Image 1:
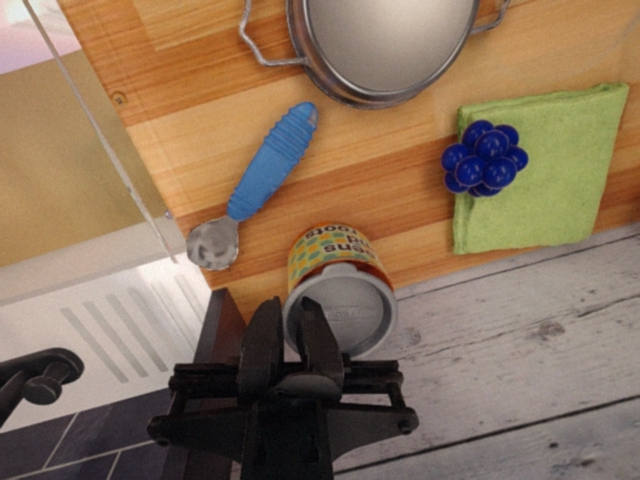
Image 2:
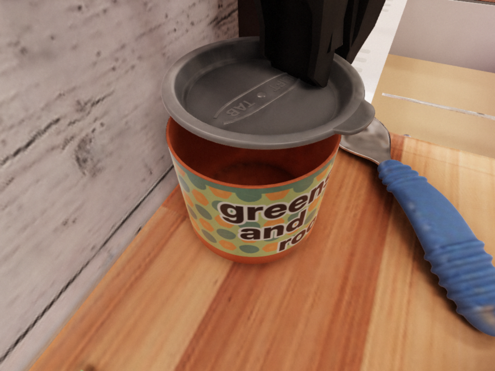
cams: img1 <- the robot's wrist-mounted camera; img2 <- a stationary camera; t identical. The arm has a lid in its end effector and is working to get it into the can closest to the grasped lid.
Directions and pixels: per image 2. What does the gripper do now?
Move the lid 2.8 mm left and 2.5 mm closer to the camera. Then push it straight in.
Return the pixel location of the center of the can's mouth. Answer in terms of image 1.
(342, 304)
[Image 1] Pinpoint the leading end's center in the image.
(338, 313)
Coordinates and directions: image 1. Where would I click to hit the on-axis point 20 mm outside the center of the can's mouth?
(348, 327)
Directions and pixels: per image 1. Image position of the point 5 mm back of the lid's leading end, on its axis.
(339, 319)
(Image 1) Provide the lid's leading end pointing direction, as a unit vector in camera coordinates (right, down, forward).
[-0.08, -0.45, 0.89]
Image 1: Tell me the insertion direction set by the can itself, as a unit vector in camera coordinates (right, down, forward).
[-0.09, -0.45, 0.89]
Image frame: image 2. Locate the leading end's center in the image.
(261, 96)
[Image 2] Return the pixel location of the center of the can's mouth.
(253, 121)
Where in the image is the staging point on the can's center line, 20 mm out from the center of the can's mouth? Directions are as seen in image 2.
(253, 69)
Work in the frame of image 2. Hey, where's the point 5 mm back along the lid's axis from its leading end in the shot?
(261, 83)
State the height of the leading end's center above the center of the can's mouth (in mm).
9.0 mm
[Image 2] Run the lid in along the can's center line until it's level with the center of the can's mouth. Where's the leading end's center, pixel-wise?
(260, 117)
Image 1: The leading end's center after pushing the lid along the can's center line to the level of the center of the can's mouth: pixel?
(336, 303)
